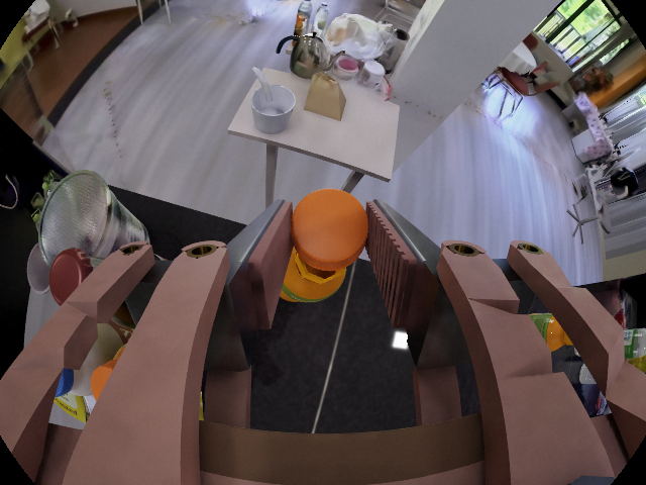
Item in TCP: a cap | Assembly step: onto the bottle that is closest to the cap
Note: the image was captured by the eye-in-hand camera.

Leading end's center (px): (329, 234)
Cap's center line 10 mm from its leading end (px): (329, 228)
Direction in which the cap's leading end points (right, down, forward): [0.02, 0.22, 0.98]
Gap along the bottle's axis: 18 mm
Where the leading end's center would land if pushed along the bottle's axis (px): (321, 243)
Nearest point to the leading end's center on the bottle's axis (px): (333, 248)
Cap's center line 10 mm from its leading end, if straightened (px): (335, 228)

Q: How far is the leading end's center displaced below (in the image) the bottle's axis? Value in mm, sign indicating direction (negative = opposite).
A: -6

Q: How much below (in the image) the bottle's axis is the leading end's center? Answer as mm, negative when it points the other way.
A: -6

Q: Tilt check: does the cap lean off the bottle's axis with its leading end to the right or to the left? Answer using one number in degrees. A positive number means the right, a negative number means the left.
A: +13
